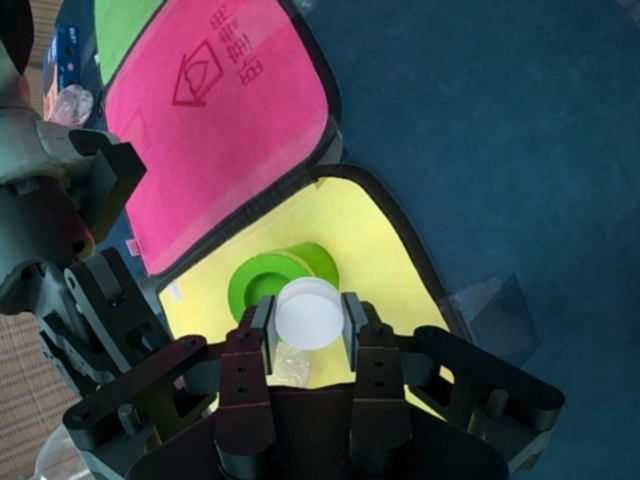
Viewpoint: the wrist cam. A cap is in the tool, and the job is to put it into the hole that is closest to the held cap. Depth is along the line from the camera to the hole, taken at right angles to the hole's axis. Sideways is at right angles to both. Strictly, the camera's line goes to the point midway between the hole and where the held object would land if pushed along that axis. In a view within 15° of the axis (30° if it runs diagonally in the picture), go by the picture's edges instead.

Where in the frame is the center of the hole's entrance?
[271, 299]

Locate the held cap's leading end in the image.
[309, 305]

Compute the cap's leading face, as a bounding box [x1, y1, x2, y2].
[276, 276, 340, 331]

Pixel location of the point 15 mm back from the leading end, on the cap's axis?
[309, 322]

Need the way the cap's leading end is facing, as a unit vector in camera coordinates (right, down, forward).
[-0.05, -0.34, 0.94]

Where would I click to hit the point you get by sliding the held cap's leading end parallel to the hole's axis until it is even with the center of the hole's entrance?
[312, 292]

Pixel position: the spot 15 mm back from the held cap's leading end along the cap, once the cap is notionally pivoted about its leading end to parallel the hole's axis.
[306, 314]

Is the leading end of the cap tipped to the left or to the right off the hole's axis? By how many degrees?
Left, 10°

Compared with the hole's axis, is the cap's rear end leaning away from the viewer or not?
Yes

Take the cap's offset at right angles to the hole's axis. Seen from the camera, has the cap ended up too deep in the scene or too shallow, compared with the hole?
Too shallow

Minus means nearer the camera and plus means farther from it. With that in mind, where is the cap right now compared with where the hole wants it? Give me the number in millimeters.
-14.5 mm
